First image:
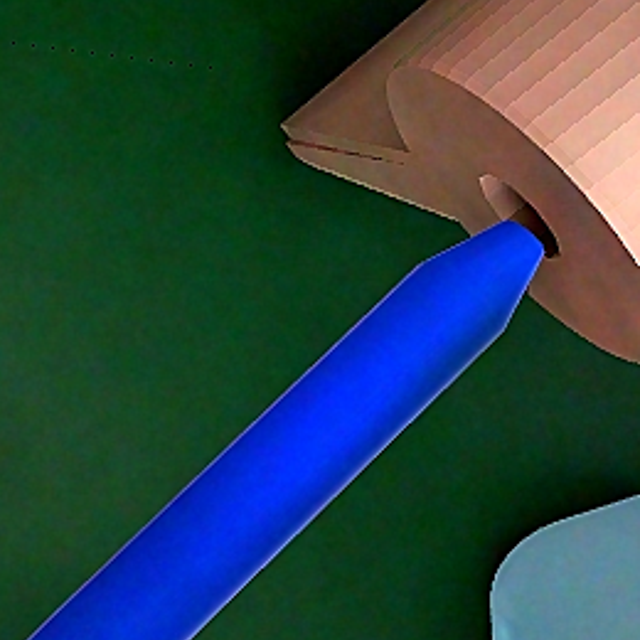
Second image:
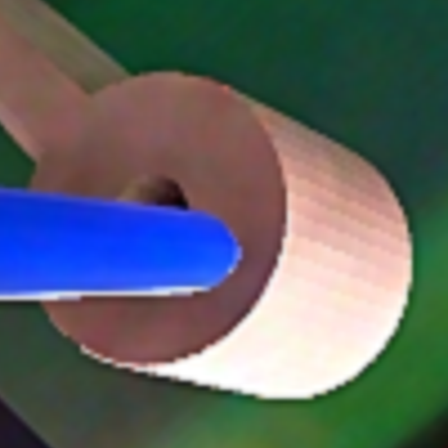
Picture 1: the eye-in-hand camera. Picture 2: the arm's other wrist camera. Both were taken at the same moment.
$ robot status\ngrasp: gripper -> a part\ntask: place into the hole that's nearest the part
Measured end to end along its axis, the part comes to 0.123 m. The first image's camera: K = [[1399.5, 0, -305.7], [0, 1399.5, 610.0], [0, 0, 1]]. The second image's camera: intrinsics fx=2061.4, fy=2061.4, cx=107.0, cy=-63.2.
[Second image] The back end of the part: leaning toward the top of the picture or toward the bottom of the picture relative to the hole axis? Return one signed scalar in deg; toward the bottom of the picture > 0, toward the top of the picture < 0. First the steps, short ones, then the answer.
Leading end at [223, 252]
30 mm back along its center line: [43, 245]
If it were straight, that would be at [55, 193]
The difference has a component of 53.0 px toward the bottom of the picture
At about 13.71 px/mm, that's 53.0 / 13.71 = 3.9 mm
Its back end leans asin(3.9 / 30) = 7° that way, so its leading end points toward the top of the picture
=> +7
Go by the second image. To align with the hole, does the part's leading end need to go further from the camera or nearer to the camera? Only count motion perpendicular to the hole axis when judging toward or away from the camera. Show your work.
The second image: leading end at [223, 252], hole at [151, 216]
The first image: leading end at [523, 235], hole at [519, 216]
Let g be the gap along the axis, d the offset away from the second image's camera, and s the offset downward in the second image
s ≈ 0.8 mm
In the second image it looks -6.9 mm out along the axis: 0.47 g + 0.88 d = -6.9
In the first image it looks 0.5 mm out along the axis: 0.97 g + 0.24 d + 0.01 s = 0.5
Solving: g = 2.8 mm, d = -9.3 mm
=> Further
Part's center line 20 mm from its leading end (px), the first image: [279, 472]
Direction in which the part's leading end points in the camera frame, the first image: [0.64, -0.71, -0.28]
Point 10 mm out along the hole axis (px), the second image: [99, 197]
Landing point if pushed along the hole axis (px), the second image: [237, 256]
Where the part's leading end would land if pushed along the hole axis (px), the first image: [566, 203]
